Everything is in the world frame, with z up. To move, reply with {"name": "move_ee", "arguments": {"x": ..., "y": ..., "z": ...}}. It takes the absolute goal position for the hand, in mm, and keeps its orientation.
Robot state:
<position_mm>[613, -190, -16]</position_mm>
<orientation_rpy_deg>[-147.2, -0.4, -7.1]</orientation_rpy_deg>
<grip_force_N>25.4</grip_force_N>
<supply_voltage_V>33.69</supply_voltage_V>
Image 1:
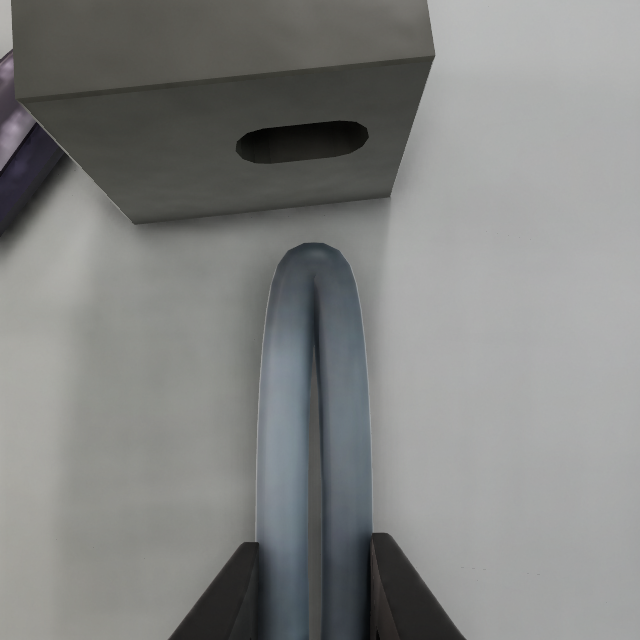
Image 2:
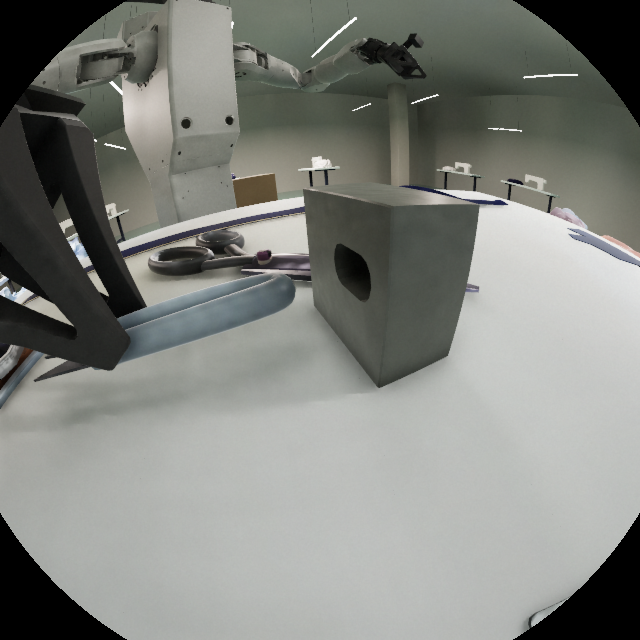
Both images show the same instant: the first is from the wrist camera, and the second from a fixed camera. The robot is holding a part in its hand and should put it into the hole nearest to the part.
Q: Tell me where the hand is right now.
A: [613, -190, -16]

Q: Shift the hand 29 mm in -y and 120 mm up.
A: {"name": "move_ee", "arguments": {"x": 613, "y": -219, "z": 104}}

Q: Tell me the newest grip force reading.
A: 25.4 N
